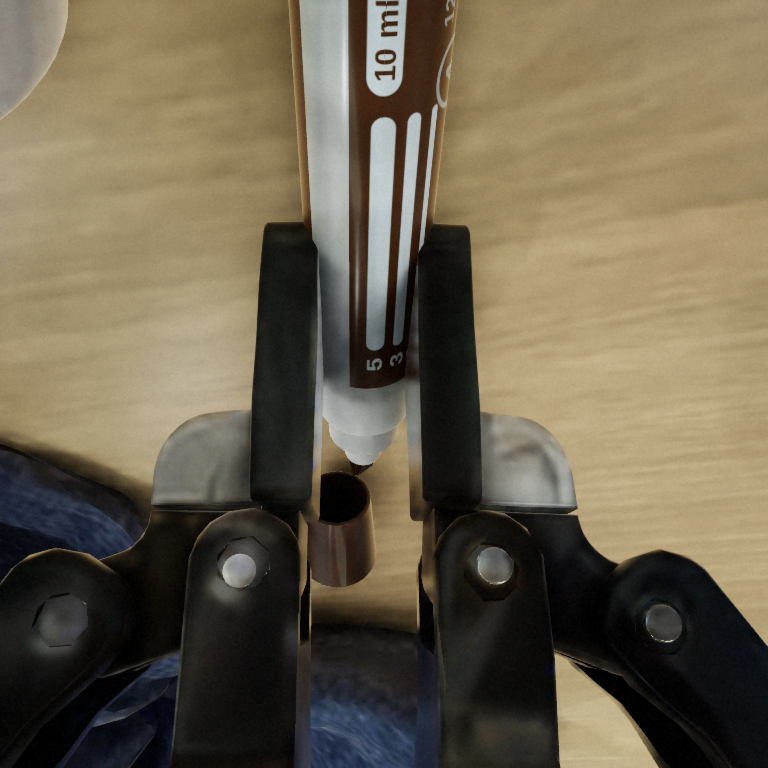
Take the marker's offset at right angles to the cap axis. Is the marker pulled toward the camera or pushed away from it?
pulled

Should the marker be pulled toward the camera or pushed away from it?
pushed

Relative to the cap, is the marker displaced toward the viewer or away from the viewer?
Toward the viewer

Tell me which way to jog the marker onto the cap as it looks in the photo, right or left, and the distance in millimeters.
Left, 5.8 millimeters

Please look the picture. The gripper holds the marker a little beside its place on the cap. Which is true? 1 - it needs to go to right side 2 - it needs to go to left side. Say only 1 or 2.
2

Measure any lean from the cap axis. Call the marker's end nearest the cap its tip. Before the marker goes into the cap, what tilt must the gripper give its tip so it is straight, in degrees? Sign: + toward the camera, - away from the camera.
+3°

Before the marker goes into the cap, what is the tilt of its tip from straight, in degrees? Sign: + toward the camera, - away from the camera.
-3°
